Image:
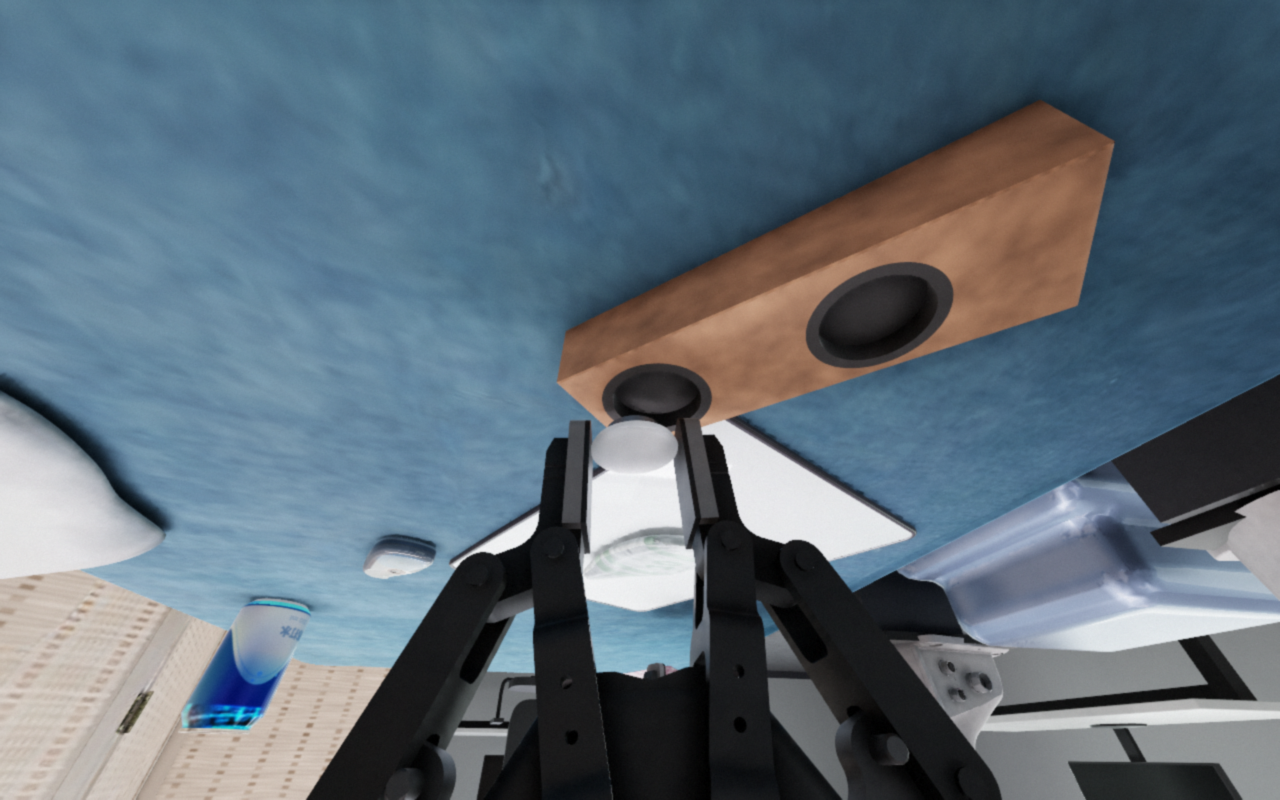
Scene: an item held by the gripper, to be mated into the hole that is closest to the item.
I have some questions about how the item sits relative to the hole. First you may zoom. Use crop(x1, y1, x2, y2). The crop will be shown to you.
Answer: crop(530, 270, 750, 490)
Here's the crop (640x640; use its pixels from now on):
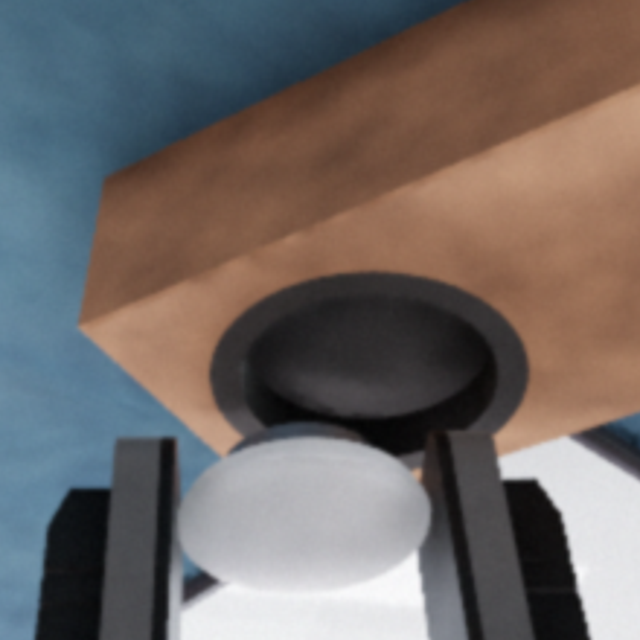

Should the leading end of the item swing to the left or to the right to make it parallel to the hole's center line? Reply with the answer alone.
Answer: Right

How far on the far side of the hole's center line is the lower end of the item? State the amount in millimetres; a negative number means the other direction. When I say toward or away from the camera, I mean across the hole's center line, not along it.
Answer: -0.4

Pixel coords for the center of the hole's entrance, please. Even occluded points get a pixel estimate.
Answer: x=368, y=383

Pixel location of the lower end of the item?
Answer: x=301, y=470

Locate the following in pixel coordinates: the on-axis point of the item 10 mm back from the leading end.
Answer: x=305, y=542

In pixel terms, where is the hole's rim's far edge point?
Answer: x=366, y=458

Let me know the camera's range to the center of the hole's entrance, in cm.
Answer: 16.0 cm

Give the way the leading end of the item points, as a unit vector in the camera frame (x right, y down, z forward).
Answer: [-0.06, -0.78, 0.62]

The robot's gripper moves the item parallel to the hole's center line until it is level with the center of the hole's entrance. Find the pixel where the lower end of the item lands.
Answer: x=303, y=381

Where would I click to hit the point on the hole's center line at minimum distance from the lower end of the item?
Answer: x=370, y=472

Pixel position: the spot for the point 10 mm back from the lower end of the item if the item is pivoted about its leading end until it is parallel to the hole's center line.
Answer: x=299, y=541

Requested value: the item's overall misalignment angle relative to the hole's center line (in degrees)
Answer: 4
